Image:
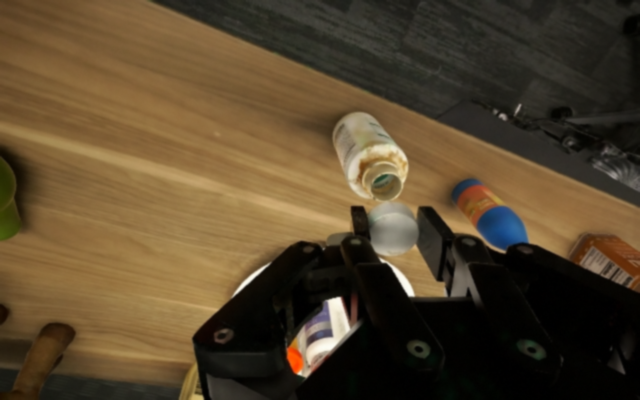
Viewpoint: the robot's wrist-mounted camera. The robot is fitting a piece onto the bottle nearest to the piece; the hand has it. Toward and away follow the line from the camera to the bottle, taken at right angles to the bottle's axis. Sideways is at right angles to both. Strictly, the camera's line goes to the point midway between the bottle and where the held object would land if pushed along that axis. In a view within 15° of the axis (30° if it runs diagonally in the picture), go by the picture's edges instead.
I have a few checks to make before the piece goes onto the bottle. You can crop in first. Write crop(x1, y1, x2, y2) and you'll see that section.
crop(320, 150, 430, 260)
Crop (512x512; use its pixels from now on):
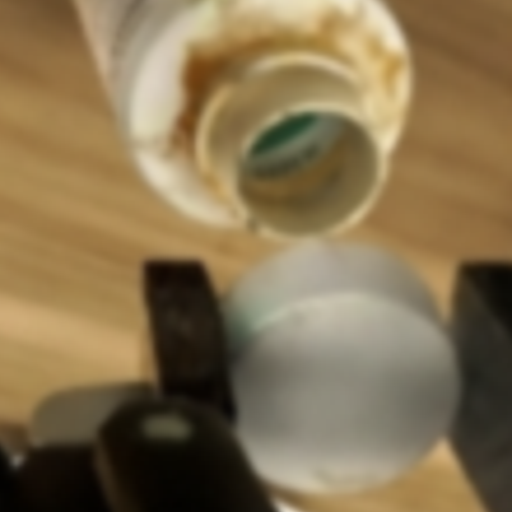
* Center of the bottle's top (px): [308, 175]
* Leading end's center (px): [321, 342]
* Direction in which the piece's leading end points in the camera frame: [0.01, -0.49, 0.87]
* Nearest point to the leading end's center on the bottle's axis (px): [388, 318]
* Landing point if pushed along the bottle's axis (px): [251, 196]
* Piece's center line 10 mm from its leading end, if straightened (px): [346, 395]

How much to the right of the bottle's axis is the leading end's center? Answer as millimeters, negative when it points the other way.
-8

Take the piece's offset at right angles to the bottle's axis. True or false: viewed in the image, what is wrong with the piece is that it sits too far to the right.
False

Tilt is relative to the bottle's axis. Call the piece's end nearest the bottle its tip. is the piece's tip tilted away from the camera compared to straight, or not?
yes

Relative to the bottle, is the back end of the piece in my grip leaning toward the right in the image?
No
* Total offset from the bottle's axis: 8 mm
